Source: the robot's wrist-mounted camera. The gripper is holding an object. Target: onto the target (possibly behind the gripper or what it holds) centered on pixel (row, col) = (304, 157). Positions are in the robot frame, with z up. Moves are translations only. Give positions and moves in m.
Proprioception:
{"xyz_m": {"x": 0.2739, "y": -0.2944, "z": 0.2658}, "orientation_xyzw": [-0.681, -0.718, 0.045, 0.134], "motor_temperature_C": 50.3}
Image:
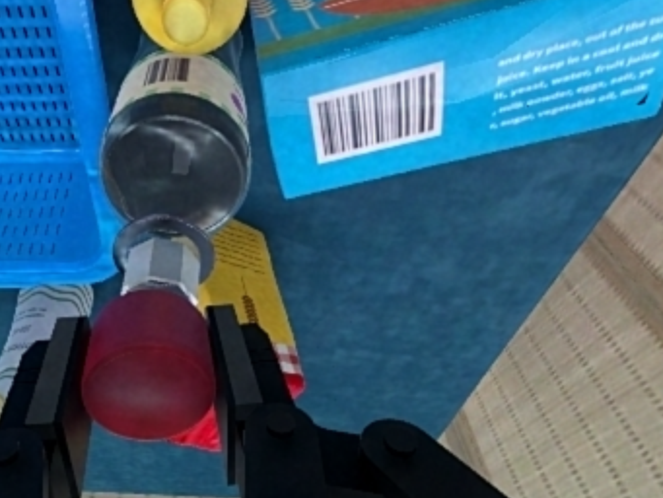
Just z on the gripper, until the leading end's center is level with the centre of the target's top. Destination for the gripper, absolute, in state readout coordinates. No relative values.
{"x": 0.2739, "y": -0.2944, "z": 0.2431}

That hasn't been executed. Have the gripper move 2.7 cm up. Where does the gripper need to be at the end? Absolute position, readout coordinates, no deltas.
{"x": 0.2739, "y": -0.2944, "z": 0.2928}
